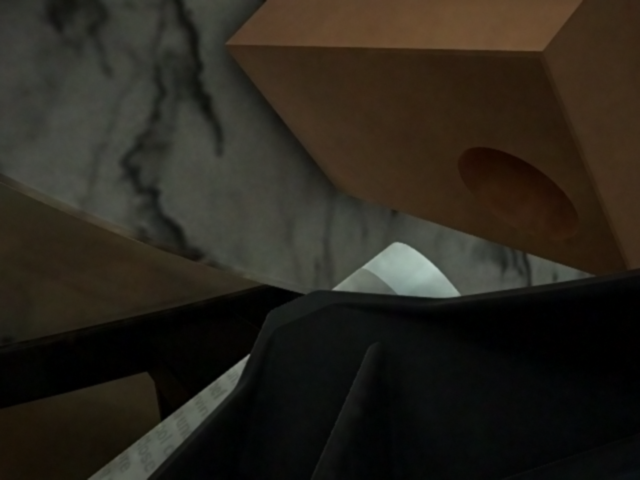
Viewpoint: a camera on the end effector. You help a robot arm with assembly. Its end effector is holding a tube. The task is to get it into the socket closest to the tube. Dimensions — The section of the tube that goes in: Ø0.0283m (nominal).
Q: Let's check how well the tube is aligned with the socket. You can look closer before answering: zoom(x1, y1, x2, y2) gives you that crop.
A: zoom(300, 60, 640, 400)
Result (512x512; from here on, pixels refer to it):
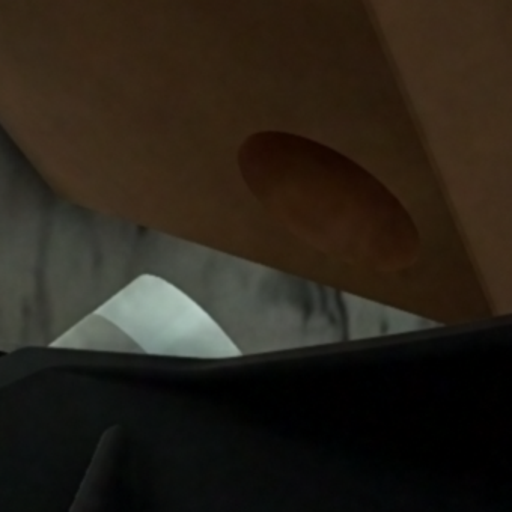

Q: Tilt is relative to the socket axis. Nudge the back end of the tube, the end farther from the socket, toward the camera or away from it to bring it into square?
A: Away from it

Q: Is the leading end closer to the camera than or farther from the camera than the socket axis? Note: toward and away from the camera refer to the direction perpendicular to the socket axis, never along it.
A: closer

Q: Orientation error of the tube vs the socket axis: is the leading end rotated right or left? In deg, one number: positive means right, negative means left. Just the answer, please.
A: +13
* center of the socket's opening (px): x=324, y=203
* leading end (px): x=203, y=357
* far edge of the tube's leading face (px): x=186, y=378
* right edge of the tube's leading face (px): x=274, y=438
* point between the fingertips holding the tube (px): x=49, y=442
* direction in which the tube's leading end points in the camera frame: [0.79, -0.59, 0.20]
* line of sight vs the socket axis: 64°
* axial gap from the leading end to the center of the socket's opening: 32 mm
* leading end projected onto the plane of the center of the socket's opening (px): x=335, y=183
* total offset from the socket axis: 7 mm
